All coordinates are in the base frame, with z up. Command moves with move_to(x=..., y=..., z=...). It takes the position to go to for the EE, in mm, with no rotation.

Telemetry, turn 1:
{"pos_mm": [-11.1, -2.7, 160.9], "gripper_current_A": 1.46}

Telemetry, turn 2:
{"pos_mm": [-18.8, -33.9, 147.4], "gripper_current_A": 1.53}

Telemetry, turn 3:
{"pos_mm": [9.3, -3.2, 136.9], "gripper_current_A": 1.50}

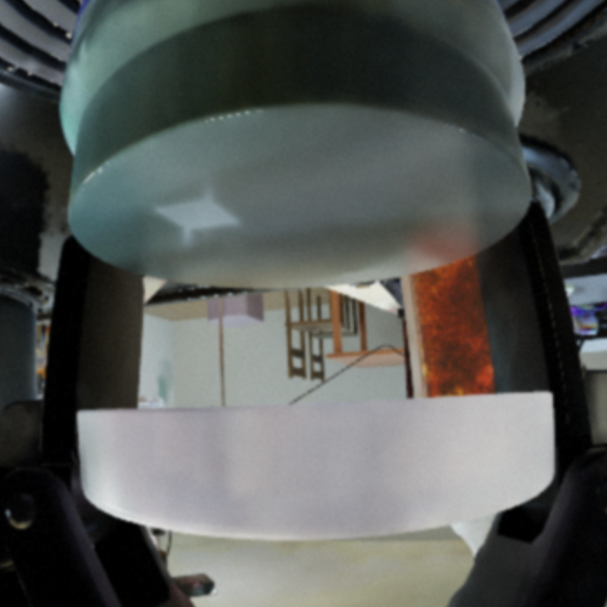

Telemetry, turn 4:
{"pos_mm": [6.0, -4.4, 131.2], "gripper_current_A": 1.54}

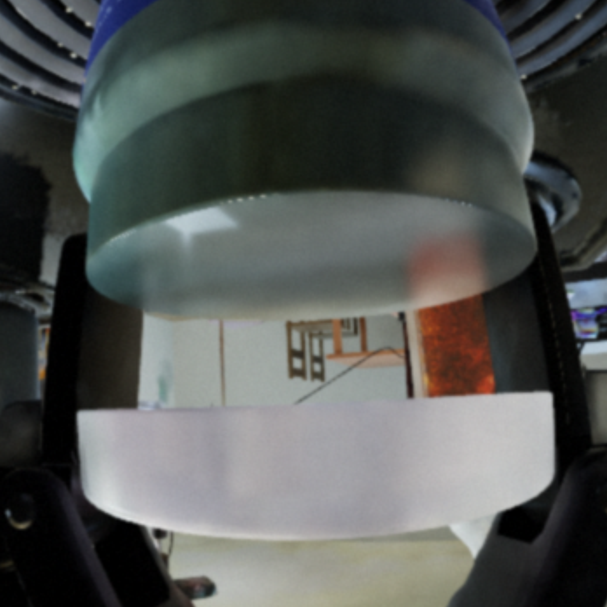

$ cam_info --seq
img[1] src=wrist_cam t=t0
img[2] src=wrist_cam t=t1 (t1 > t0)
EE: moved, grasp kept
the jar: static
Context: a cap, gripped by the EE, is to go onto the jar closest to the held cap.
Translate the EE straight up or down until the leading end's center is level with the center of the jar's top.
move_to(x=6.0, y=-4.4, z=115.2)
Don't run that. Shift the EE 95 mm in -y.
move_to(x=6.0, y=-99.4, z=131.2)
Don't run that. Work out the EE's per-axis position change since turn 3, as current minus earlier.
[-3.3, -1.2, -5.7]
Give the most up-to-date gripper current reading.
1.54 A
